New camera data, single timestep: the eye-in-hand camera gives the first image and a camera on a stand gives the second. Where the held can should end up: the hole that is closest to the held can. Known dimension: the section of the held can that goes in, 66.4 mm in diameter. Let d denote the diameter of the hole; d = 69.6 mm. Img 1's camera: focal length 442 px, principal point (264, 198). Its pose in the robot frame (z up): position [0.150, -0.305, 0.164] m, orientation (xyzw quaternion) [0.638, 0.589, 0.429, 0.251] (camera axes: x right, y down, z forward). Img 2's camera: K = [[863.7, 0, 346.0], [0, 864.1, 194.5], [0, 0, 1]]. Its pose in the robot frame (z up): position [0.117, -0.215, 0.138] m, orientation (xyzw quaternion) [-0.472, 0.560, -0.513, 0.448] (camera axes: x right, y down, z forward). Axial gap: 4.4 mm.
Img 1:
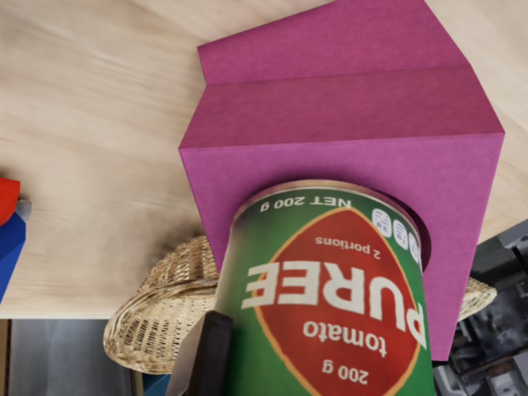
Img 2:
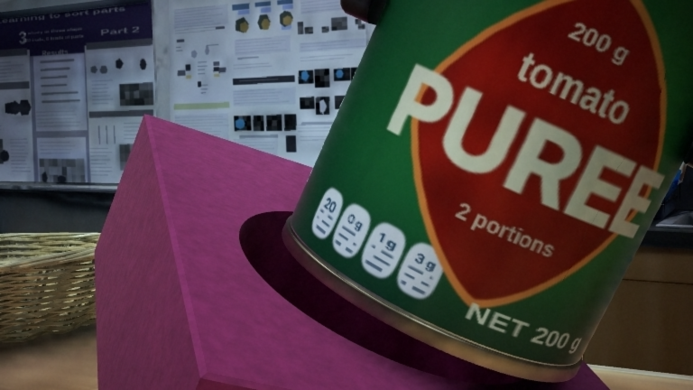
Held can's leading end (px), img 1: (322, 245)
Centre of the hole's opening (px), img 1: (333, 254)
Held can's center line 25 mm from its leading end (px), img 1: (317, 308)
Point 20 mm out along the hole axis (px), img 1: (333, 298)
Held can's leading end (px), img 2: (427, 295)
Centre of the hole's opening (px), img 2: (389, 287)
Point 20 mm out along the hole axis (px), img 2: (427, 206)
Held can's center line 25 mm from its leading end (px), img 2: (479, 187)
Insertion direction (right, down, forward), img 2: [-0.39, 0.88, 0.26]
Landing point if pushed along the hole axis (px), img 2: (419, 313)
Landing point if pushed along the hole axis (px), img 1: (322, 236)
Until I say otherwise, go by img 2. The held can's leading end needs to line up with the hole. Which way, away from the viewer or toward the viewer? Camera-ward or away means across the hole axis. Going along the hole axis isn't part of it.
Away
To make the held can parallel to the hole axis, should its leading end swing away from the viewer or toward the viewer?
Away
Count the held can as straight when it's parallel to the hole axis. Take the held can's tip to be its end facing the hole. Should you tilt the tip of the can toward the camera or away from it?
away
